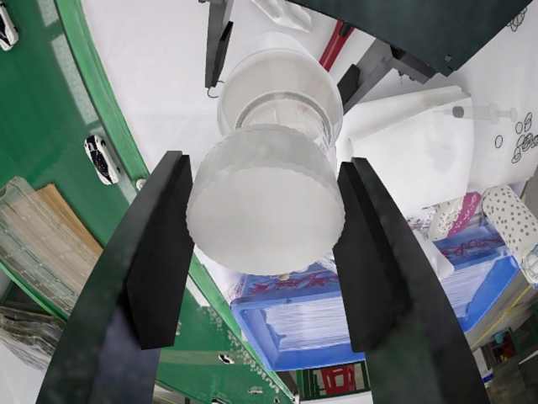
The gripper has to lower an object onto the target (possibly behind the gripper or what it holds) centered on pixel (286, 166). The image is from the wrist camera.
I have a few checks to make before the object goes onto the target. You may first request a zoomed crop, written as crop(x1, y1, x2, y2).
crop(130, 30, 380, 280)
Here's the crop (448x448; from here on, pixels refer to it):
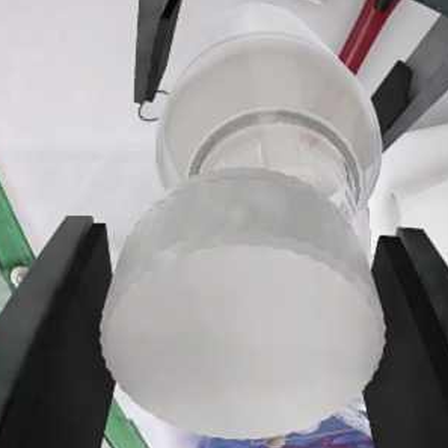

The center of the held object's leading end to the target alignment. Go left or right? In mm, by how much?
Right, 7 mm

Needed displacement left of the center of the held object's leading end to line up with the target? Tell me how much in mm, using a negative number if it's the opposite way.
-7

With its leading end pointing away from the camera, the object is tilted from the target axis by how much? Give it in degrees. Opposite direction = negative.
-1

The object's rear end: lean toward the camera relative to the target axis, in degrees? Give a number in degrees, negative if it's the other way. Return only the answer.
-1

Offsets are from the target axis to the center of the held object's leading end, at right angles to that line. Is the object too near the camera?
Yes

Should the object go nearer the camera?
No

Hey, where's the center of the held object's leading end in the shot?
x=242, y=276

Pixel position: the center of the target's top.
x=280, y=244

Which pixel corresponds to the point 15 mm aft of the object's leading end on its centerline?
x=242, y=342

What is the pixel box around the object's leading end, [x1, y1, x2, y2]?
[123, 165, 361, 360]

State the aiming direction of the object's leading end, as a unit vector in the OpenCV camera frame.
[-0.01, -0.65, 0.76]

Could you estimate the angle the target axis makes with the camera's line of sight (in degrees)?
33°

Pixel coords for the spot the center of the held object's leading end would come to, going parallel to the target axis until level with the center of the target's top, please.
x=242, y=223

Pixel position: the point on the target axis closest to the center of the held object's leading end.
x=286, y=298
